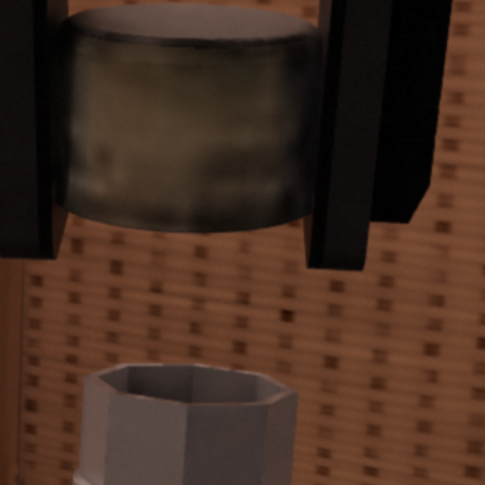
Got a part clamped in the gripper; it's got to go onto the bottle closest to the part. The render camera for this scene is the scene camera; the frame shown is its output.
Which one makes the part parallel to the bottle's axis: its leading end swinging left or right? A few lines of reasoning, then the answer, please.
Leading end at x=185, y=197
20 mm back along its center line: x=189, y=32
If it were straight, that would be at x=195, y=30
The difference has a component of 5.0 px left
At about 8.43 px/mm, that's 5.0 / 8.43 = 0.6 mm
Its upper end leans asin(0.6 / 20) = 2° that way, so its leading end points right
Final answer: Left
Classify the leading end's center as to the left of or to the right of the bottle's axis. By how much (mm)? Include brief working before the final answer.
Leading end at x=185, y=197, bottle at x=190, y=382
Gap along the axis ≈ 22.9 mm
Pushed straight on, it lands at x=173, y=380
Its miss has a component of 17.0 px left
Scale that way ≈ 8.07 px/mm
Offset = 17.0 / 8.07 = 2.1 mm
Final answer: Left, 2.1 mm
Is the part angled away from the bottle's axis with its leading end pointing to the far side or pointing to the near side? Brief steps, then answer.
If it were straight, the part would be seen about 85° from end-on
It's seen about 75° from end-on
Its upper end leans 85 - 75 = 10° to the near side, so its leading end points to the far side
Final answer: Far side
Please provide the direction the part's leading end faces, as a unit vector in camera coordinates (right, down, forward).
[-0.03, 0.94, 0.34]
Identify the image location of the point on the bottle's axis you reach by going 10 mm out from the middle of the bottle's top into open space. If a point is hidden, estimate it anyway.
x=195, y=303
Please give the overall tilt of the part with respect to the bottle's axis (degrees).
10°
